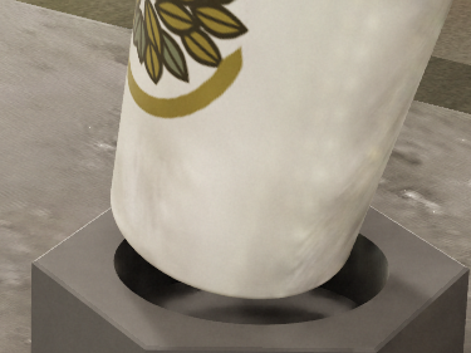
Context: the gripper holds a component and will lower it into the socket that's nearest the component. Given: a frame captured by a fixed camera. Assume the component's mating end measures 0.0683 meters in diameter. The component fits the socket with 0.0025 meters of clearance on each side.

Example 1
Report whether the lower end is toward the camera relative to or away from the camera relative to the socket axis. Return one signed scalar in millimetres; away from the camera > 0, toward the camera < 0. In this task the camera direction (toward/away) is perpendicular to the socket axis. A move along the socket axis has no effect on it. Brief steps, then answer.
Lower end at [230, 222], socket at [251, 263]
Gap along the axis ≈ 10.6 mm
Pushed straight in, it lands at [229, 258]
Its miss has a component of 4.2 px away from the camera
Scale that way ≈ 1.59 px/mm
Offset = 4.2 / 1.59 = 2.6 mm
Answer: 2.6
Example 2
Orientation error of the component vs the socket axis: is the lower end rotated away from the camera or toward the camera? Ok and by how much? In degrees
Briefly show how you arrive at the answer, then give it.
If it were straight, the component would be seen about 66° from end-on
It's seen about 52° from end-on
Its upper end leans 66 - 52 = 14° toward the camera, so its lower end points away from the camera
Answer: away, 14 degrees
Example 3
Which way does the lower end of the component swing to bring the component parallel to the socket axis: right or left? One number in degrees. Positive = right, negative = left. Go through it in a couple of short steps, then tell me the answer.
Lower end at [230, 222]
50 mm back along its center line: [270, 72]
If it were straight, that would be at [237, 45]
The difference has a component of 34.0 px right
At about 3.9 px/mm, that's 34.0 / 3.9 = 8.7 mm
Its upper end leans asin(8.7 / 50) = 10° that way, so its lower end points left
Answer: 10
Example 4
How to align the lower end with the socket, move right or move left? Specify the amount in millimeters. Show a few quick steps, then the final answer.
Lower end at [230, 222], socket at [251, 263]
Gap along the axis ≈ 10.6 mm
Pushed straight in, it lands at [229, 258]
Its miss has a component of 22.6 px left
Scale that way ≈ 3.76 px/mm
Offset = 22.6 / 3.76 = 6.0 mm
Answer: right, 6.0 mm
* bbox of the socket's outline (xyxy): [113, 207, 388, 324]
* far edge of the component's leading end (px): [238, 150]
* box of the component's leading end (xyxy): [110, 145, 349, 303]
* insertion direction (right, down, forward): [-0.04, 0.90, 0.43]
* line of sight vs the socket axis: 65 degrees
